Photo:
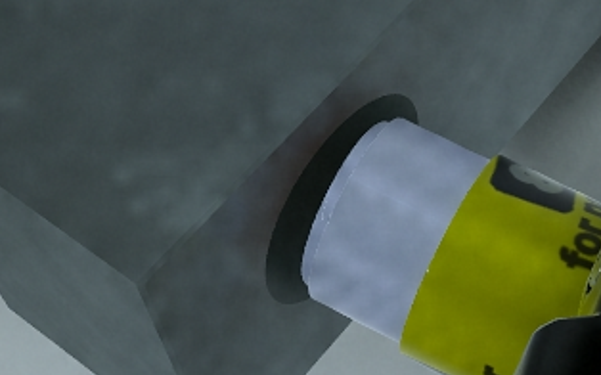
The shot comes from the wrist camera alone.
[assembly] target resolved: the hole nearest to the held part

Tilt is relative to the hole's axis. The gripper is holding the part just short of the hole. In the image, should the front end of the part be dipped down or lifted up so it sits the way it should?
up
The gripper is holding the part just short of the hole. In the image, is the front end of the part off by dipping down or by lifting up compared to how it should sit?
down
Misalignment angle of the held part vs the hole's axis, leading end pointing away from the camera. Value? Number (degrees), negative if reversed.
-10
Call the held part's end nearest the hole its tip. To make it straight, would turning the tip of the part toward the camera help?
No
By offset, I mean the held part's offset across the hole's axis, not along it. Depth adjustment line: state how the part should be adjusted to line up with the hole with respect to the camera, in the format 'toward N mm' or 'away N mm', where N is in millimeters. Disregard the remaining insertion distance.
away 9.7 mm
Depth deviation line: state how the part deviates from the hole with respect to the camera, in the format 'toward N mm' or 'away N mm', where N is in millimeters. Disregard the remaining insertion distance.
toward 9.7 mm
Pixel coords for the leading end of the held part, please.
(344, 201)
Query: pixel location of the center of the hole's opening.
(345, 201)
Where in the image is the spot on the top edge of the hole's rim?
(410, 99)
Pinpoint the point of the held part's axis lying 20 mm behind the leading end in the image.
(478, 268)
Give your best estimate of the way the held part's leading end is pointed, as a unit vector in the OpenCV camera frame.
[-0.88, -0.44, 0.17]
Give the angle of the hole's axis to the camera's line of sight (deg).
67
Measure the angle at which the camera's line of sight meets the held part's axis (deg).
77
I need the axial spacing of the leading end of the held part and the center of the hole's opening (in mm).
4.1
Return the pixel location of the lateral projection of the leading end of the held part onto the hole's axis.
(367, 215)
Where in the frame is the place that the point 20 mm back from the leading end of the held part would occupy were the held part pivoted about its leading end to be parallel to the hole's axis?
(465, 279)
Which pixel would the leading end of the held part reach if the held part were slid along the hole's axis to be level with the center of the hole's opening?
(320, 186)
